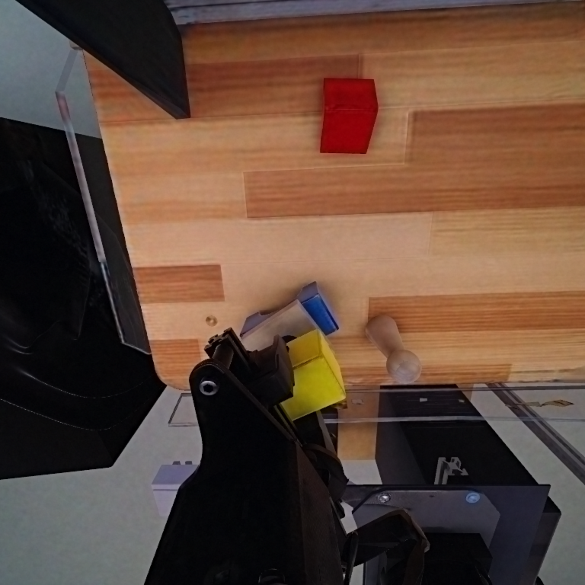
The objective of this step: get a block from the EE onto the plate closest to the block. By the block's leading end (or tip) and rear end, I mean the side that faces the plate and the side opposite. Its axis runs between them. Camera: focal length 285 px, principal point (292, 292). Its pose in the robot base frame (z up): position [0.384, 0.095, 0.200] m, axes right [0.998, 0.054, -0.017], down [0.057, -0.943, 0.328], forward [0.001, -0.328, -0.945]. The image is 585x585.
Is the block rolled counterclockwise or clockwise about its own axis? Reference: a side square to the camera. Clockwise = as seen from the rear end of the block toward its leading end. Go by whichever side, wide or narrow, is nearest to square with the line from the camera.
Counterclockwise
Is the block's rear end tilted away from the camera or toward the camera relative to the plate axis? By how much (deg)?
1 deg toward
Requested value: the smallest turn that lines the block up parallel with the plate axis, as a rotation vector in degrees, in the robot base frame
[1, 0, 0]
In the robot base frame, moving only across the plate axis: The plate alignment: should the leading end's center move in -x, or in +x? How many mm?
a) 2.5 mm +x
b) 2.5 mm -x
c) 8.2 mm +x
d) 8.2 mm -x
a
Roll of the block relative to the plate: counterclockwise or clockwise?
Clockwise
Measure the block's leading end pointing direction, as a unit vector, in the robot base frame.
[0.00, -0.02, -1.00]
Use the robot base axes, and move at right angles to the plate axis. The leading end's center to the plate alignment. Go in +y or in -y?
+y
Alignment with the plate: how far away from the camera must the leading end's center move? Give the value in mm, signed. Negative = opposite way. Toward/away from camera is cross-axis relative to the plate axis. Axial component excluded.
-3.4
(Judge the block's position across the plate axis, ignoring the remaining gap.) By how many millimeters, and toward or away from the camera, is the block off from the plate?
3.4 mm away from the camera.
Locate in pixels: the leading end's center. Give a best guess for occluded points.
(282, 368)
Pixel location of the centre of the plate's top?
(288, 347)
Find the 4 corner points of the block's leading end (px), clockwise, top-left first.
(226, 370), (318, 327), (340, 366), (250, 405)
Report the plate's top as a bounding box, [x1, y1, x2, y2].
[239, 302, 336, 388]
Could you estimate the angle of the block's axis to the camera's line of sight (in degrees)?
33
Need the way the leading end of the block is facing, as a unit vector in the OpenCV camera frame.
[0.02, -0.30, 0.95]
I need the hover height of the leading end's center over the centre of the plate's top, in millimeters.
18.1
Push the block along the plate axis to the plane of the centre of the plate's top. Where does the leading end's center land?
(284, 352)
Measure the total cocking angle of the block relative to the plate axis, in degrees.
1
